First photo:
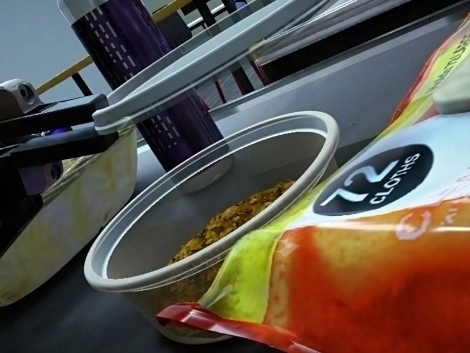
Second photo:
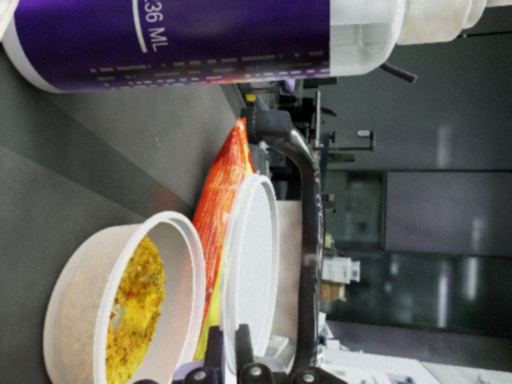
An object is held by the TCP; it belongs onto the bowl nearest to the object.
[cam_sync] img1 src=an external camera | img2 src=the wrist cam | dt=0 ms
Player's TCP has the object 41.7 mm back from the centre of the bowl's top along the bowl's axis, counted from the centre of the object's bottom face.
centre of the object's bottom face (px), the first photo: (225, 50)
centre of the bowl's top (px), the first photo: (205, 186)
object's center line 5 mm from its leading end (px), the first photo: (219, 39)
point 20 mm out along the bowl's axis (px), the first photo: (179, 146)
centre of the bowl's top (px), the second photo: (168, 312)
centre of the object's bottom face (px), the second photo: (251, 268)
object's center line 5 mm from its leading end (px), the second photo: (258, 269)
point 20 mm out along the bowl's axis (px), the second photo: (200, 316)
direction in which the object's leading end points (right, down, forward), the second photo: [-0.97, -0.02, 0.23]
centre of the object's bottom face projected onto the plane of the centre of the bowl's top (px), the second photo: (191, 264)
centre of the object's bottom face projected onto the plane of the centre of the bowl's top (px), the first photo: (274, 136)
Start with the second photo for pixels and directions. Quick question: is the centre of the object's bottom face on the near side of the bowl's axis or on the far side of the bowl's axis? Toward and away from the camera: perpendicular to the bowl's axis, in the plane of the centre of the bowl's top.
far side
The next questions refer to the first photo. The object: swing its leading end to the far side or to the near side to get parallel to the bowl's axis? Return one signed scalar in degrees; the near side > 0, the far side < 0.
0
